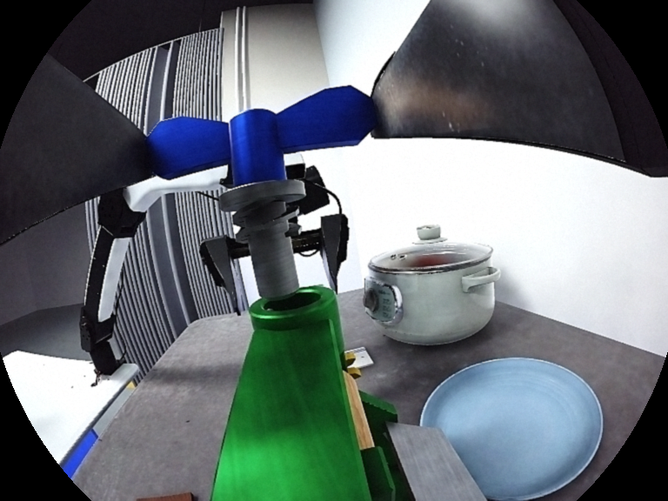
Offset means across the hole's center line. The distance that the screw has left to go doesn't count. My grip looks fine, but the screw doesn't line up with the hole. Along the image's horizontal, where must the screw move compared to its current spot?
To the right of it.
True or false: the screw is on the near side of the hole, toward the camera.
True
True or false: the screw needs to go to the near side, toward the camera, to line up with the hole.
False
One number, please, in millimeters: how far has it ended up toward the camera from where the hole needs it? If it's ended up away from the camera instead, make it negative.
+10.1 mm
